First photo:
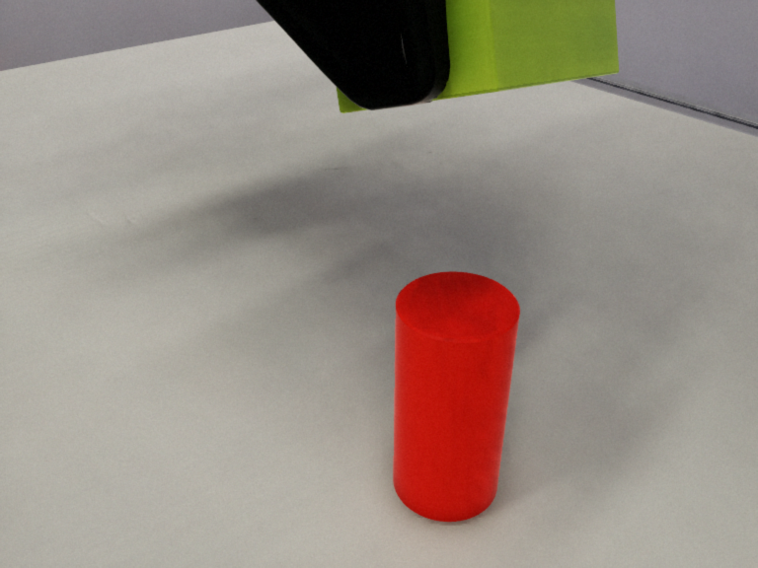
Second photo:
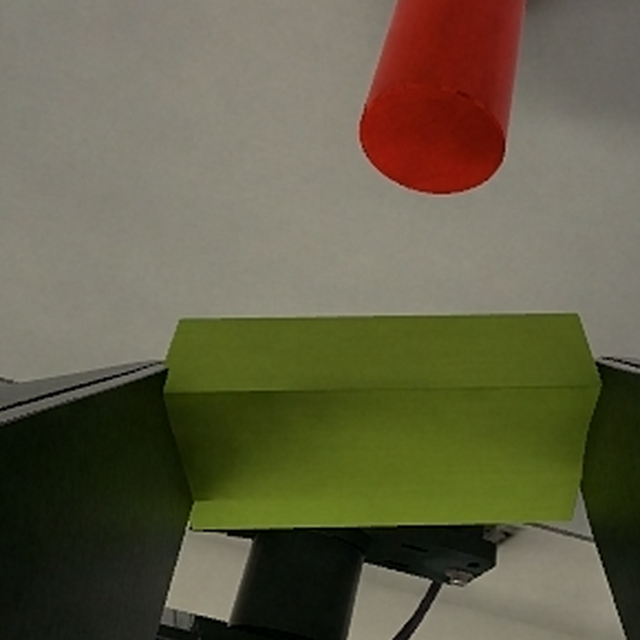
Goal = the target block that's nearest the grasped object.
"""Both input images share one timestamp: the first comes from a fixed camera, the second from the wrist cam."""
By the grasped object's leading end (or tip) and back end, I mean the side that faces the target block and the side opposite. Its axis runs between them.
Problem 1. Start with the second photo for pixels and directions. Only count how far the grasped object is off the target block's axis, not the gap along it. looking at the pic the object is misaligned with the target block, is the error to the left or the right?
to the right

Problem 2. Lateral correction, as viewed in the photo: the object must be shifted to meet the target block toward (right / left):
Left

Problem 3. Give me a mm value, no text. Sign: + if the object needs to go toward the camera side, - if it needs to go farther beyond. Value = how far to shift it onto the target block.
3.8

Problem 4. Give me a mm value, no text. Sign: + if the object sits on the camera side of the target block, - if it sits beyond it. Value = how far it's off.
-3.8

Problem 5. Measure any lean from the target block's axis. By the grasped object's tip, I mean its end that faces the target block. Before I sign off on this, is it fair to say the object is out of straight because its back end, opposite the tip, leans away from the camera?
No

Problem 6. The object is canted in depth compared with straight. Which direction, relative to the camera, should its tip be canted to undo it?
Toward the camera

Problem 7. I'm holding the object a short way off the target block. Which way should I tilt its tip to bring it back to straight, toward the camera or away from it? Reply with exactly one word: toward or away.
toward

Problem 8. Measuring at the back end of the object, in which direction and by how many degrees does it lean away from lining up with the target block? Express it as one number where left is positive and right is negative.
-9°

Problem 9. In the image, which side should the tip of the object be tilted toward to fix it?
Right

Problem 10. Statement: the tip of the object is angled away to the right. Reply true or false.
false
